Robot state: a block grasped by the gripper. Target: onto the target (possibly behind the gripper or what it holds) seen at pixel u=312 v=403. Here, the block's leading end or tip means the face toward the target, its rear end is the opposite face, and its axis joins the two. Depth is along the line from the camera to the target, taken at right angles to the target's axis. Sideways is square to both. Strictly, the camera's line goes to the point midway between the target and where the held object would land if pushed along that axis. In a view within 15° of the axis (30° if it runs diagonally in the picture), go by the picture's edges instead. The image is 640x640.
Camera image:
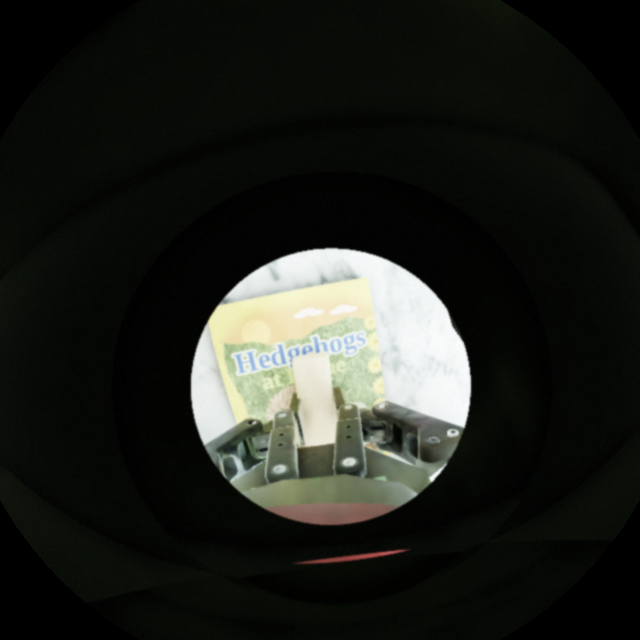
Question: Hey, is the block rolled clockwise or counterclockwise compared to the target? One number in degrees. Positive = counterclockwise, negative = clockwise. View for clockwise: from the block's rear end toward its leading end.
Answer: -4
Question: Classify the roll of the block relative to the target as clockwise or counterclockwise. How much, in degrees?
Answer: 4° clockwise
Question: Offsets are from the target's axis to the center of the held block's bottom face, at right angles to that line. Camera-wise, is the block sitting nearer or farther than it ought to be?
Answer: nearer
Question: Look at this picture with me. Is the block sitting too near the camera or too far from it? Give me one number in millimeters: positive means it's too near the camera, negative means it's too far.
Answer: +7.1 mm
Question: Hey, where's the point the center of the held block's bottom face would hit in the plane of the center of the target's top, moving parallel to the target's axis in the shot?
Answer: (313, 393)
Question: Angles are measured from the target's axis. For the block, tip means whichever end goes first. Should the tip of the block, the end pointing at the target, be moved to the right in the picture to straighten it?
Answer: No
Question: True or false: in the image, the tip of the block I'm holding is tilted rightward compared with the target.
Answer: True
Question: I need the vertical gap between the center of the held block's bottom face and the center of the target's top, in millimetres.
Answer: 15.1
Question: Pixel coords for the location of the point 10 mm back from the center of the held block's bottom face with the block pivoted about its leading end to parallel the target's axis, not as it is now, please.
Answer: (320, 406)
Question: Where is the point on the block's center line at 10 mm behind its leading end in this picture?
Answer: (317, 406)
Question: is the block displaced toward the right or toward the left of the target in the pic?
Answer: toward the right
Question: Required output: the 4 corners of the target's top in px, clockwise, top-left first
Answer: (204, 308), (368, 276), (391, 461), (266, 498)
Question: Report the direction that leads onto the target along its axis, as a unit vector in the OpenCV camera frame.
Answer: [-0.22, -0.08, 0.97]
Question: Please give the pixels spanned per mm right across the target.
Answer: 1.2
